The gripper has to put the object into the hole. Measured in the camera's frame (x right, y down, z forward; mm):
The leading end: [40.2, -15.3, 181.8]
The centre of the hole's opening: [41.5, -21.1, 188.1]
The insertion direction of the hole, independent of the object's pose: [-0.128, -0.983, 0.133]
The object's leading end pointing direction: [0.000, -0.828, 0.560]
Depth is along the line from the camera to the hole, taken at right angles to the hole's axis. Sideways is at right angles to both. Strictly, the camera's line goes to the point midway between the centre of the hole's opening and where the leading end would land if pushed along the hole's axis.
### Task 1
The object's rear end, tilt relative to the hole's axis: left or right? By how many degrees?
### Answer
left, 0.1 deg
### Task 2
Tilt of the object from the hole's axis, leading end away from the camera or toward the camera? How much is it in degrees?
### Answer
away, 27.3 deg
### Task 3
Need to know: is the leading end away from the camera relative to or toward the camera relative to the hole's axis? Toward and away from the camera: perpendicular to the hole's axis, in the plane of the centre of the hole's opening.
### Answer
toward
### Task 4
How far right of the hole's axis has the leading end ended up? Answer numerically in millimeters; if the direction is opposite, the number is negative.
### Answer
-0.8
